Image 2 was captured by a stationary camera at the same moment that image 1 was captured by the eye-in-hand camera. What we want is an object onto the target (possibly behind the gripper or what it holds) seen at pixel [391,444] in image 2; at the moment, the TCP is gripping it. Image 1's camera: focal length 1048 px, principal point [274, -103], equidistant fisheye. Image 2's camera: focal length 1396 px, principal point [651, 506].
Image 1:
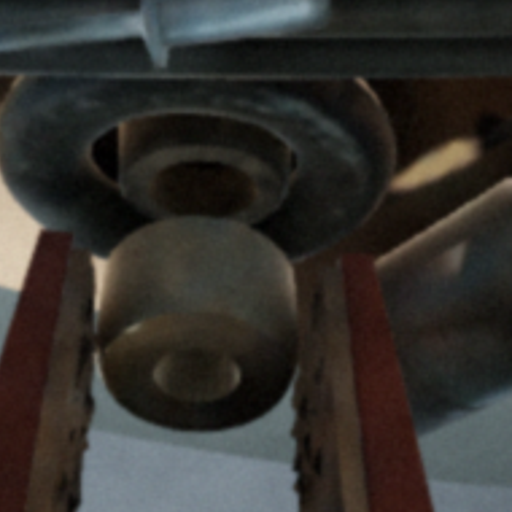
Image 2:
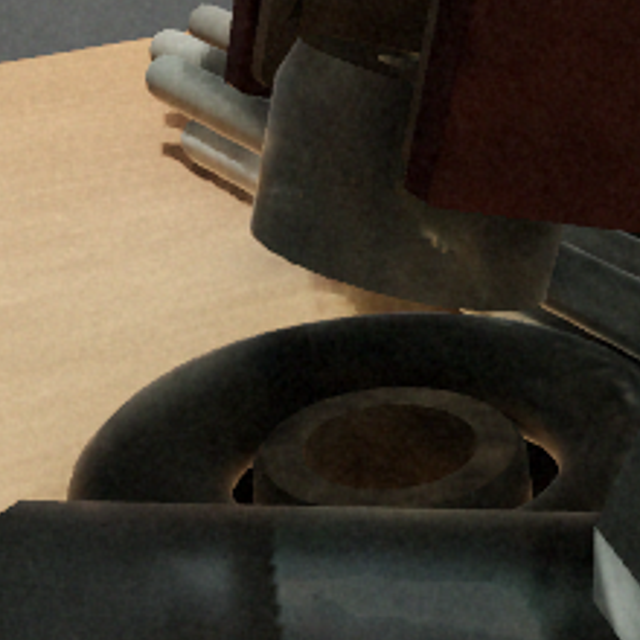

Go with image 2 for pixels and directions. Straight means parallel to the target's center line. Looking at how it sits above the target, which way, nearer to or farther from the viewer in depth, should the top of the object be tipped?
Toward the viewer

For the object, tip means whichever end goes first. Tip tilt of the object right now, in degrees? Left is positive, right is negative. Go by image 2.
+16°

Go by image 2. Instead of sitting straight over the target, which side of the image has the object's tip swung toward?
Left
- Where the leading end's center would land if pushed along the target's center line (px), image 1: [202, 181]
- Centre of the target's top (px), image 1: [203, 191]

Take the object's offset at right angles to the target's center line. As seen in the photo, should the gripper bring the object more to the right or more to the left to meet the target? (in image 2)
It should bring it more to the left.

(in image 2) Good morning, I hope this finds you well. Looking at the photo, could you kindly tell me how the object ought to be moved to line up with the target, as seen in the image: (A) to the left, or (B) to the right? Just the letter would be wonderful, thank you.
A
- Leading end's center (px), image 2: [401, 259]
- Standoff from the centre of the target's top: 15 mm
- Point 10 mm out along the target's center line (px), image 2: [381, 331]
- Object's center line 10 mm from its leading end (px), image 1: [197, 349]
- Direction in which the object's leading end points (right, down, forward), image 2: [-0.27, 0.90, 0.35]
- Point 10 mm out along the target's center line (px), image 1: [200, 258]
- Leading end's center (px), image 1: [198, 287]

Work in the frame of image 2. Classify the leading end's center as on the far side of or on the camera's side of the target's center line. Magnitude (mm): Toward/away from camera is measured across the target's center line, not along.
Far side, 1 mm

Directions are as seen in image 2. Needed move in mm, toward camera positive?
1 mm
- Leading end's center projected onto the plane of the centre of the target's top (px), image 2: [415, 435]
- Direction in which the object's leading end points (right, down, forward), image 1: [-0.04, -0.39, 0.92]
